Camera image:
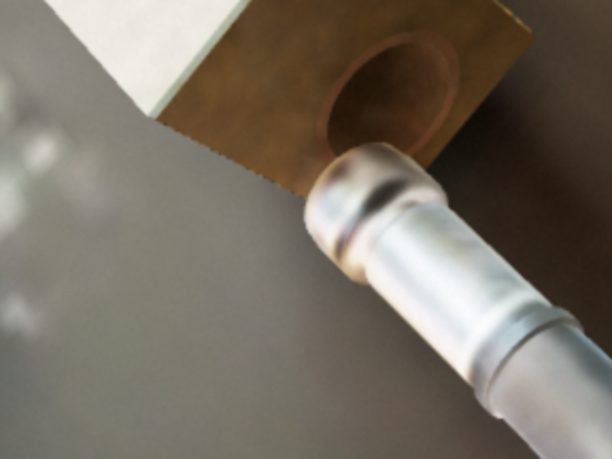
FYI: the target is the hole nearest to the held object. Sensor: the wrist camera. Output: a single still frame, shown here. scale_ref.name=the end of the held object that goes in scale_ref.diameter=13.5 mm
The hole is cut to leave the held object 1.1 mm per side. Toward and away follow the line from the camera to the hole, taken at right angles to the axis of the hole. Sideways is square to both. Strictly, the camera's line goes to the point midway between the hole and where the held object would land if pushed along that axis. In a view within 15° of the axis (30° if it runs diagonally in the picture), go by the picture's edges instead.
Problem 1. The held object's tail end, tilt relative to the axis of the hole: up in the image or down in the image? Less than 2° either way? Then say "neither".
neither
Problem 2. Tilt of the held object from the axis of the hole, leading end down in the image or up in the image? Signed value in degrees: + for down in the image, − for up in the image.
1
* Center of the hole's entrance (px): (389, 105)
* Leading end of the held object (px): (349, 187)
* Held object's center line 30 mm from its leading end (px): (526, 359)
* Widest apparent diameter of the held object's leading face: 121 px
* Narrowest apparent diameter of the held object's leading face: 74 px
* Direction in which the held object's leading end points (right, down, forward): [-0.59, -0.56, 0.58]
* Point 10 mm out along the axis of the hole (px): (445, 158)
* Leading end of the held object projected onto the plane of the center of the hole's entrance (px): (343, 181)
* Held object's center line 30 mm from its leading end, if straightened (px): (521, 365)
